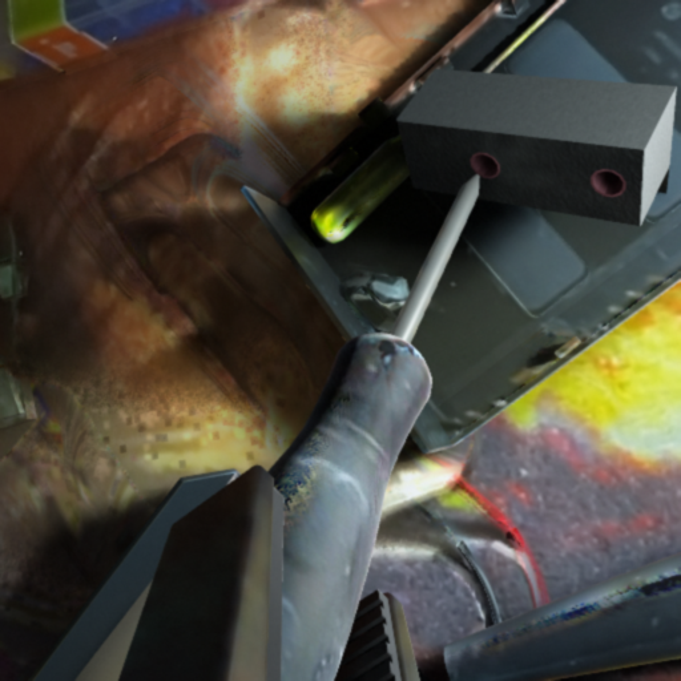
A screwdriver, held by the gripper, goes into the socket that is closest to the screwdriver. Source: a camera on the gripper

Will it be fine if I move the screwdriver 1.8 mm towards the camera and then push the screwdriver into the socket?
Not yet. Tilt the screwdriver's back end 4° left and 12° away from the camera, pivoting on its leading end. Then make that move, and guide it straight in.
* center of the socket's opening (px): [485, 165]
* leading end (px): [476, 176]
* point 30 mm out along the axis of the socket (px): [440, 233]
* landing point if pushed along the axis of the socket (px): [481, 168]
